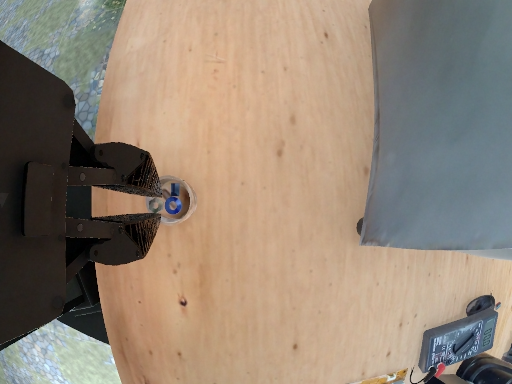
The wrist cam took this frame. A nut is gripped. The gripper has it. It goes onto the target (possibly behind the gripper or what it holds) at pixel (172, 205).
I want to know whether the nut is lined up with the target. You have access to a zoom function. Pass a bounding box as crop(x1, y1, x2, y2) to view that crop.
crop(110, 160, 210, 260)
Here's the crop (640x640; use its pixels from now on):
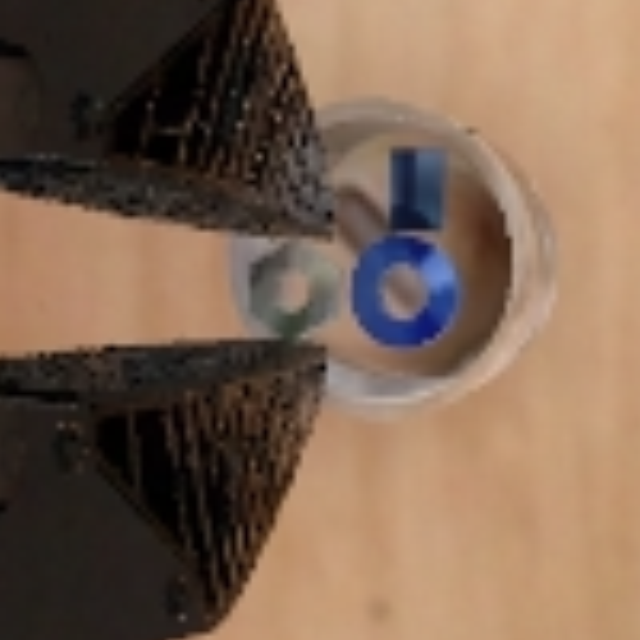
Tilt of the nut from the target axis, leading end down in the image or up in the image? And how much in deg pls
Unclear from this view: probably between 36° up and 7° down. I'd look again from closer, or from another side.
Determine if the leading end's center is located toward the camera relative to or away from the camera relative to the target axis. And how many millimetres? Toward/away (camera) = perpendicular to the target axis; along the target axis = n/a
Away, 8.5 mm
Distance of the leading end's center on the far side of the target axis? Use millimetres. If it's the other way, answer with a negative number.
+8.5
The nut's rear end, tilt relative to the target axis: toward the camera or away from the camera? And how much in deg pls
Can't tell exactly from this view: somewhere between 35° toward and 10° away. A closer look or another angle would help.
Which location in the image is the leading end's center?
(302, 291)
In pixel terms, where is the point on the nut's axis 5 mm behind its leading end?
(289, 290)
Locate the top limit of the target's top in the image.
(403, 235)
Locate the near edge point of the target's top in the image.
(455, 293)
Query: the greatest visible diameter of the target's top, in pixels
113 px
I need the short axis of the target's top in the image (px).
106 px
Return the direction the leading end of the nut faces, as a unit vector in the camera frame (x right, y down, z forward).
[-0.07, 0.06, 1.00]
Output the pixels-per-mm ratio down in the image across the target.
7.1
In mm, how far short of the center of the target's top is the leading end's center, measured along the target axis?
Can't tell exactly from this far: about 0 to 22 mm. A closer look would settle it.
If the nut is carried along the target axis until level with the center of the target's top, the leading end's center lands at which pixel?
(344, 292)
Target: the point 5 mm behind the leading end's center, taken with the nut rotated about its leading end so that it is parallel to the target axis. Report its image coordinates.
(289, 290)
